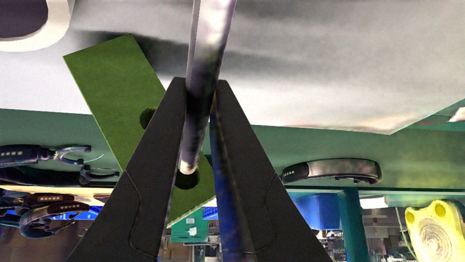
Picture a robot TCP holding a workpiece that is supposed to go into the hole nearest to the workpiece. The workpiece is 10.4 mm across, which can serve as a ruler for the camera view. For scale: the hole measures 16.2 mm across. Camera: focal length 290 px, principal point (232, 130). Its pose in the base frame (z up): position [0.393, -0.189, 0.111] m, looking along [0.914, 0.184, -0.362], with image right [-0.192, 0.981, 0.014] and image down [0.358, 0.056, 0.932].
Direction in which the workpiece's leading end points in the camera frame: [-0.19, 0.45, 0.87]
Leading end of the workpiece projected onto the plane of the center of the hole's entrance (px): (186, 170)
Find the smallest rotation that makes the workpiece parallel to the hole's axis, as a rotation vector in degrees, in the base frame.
[0, 6, 0]
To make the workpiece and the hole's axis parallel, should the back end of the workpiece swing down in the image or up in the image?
Down
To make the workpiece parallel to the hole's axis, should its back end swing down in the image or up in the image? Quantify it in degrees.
Down, 6°
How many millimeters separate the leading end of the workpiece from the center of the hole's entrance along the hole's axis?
Can't tell exactly when looking along the axis: probably 0 to 13 mm. A look from the side would settle it.
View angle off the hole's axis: 13°
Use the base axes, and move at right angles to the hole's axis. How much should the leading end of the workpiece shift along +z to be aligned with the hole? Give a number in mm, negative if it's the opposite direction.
2.6
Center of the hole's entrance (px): (186, 174)
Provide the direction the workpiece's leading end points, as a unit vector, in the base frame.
[0.99, -0.01, 0.10]
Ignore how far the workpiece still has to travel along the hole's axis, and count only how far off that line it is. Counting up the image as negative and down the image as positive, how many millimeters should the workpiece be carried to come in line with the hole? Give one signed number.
+2.6 mm
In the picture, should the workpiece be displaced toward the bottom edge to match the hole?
Yes
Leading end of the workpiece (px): (187, 166)
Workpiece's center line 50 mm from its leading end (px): (195, 119)
